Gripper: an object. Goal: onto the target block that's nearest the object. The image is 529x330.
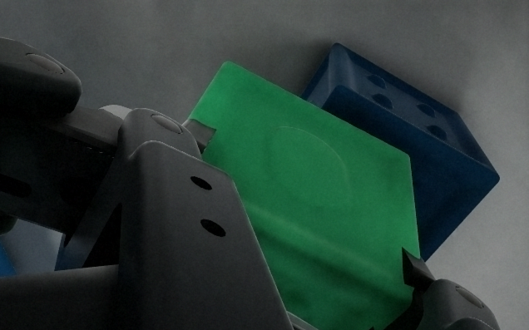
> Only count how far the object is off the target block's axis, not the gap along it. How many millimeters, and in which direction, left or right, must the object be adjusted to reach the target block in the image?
26.2 mm, right
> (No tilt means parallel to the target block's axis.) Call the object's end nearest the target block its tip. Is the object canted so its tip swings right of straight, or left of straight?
Right
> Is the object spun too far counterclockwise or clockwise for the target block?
Counterclockwise
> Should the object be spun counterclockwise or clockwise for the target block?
Clockwise
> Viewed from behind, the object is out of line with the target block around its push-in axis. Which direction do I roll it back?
Clockwise
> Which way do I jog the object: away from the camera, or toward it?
away
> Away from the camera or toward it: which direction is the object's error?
Toward the camera.
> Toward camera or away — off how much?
9.9 mm toward the camera.
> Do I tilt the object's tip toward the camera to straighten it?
No.
